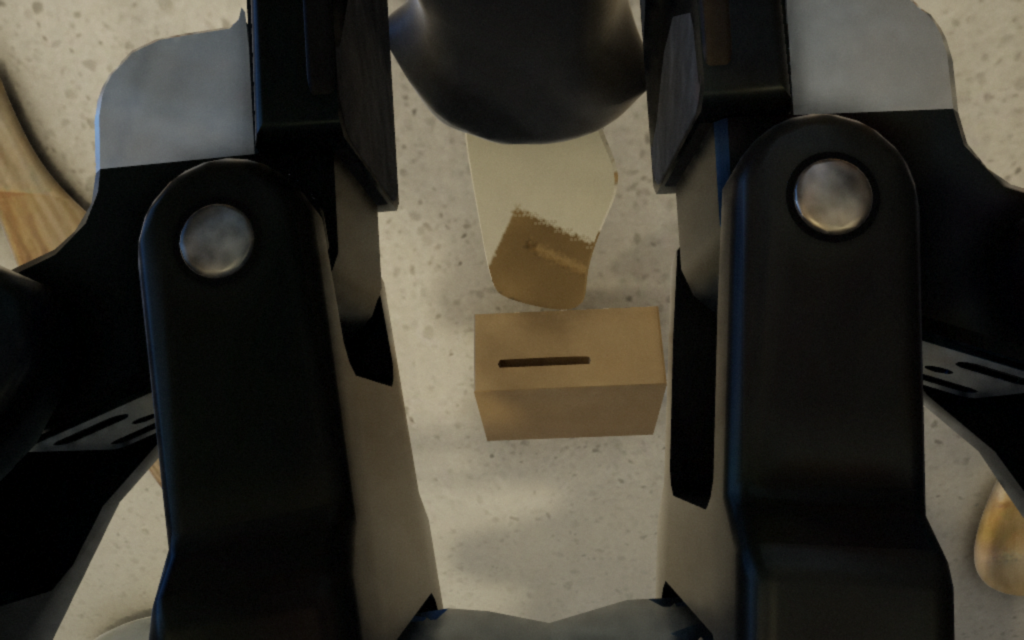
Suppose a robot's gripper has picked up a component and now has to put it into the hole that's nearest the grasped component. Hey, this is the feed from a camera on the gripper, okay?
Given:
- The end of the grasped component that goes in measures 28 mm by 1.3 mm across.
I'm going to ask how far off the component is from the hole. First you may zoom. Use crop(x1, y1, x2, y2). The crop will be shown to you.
crop(280, 0, 740, 460)
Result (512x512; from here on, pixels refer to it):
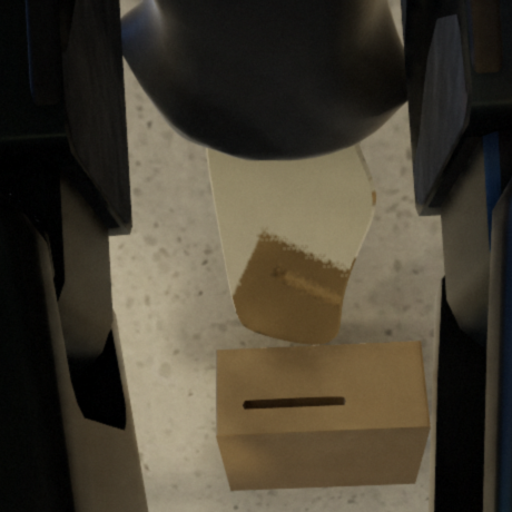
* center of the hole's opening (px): [294, 402]
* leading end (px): [288, 339]
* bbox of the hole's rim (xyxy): [242, 396, 345, 409]
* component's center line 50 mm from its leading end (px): [283, 293]
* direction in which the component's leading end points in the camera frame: [0.05, 0.20, 0.98]
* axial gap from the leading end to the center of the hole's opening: 6.1 mm
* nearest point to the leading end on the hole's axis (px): [293, 393]
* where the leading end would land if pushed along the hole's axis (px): [288, 349]
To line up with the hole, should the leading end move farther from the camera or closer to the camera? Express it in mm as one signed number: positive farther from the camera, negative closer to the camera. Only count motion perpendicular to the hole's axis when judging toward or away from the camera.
-17.2
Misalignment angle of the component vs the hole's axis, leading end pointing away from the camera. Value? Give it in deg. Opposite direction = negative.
15
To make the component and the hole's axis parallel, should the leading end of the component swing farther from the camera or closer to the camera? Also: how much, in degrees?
closer, 15°
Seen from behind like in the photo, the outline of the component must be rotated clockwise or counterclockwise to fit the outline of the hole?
counterclockwise
